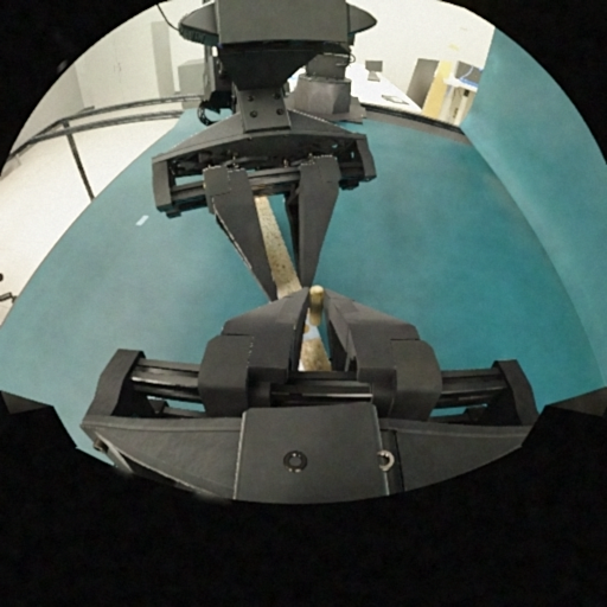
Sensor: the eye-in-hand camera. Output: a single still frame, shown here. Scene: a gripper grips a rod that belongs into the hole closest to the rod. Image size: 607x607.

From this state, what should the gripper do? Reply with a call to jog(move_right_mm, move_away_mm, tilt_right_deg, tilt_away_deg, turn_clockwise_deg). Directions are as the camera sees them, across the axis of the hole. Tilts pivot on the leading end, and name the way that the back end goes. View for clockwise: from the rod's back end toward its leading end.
jog(-6.5, 0.1, 4, -15, 0)
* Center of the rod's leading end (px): (315, 322)
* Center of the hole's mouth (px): (303, 328)
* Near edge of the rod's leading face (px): (314, 327)
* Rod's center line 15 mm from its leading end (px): (316, 303)
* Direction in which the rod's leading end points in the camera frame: [-0.02, 0.79, 0.61]
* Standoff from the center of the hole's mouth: 8.3 mm
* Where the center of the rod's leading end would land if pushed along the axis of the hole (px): (313, 330)
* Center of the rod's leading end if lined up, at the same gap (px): (304, 321)
